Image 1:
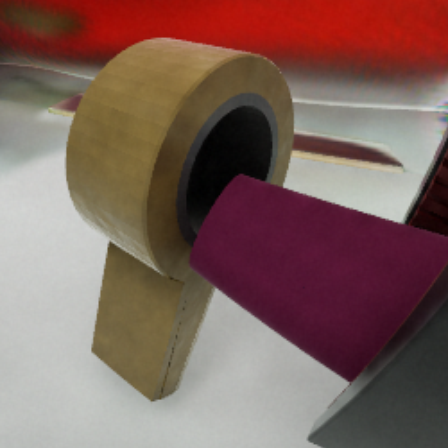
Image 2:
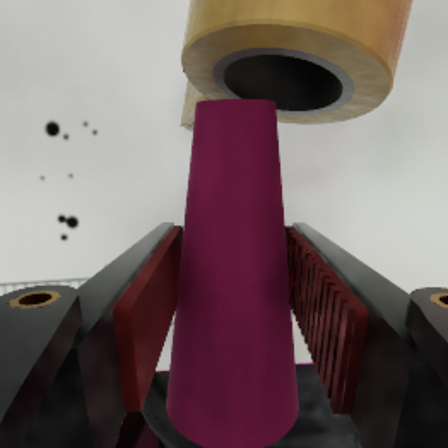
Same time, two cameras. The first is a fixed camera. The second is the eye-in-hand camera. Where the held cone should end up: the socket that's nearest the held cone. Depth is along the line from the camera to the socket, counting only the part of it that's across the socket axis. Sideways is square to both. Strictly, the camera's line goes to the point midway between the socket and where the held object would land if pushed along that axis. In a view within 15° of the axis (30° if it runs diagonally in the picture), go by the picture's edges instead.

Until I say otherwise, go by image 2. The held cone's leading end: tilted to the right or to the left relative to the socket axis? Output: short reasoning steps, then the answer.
Leading end at (235, 102)
50 mm back along its center line: (234, 274)
If it were straight, that would be at (202, 282)
The difference has a component of 28.9 px to the right
At about 3.24 px/mm, that's 28.9 / 3.24 = 8.9 mm
Its back end leans asin(8.9 / 50) = 10° that way, so its leading end points to the left
=> Left

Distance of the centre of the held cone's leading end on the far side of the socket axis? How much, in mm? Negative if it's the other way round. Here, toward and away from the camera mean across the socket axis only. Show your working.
Image 2: leading end at (235, 102), socket at (281, 87)
Image 1: leading end at (217, 221), socket at (234, 174)
Let g be the gap along the axis, d the offset away from image 2's camera, and s the offset to the right in image 2
s ≈ -11.2 mm
In image 2 it looks 5.1 mm out along the axis: 0.92 g + 0.39 d + 0.02 s = 5.1
In image 1 it looks 10.1 mm across the axis (down is positive): 0.76 d - 0.65 s = 10.1
Solving: g = 4.2 mm, d = 3.7 mm
=> 3.7

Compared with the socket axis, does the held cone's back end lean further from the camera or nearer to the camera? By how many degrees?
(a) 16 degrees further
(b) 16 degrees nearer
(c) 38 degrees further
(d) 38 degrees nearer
a
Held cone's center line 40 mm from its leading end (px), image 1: (397, 310)
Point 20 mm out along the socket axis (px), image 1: (315, 205)
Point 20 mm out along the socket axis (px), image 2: (265, 166)
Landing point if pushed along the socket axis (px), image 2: (238, 86)
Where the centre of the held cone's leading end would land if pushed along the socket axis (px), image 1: (201, 214)
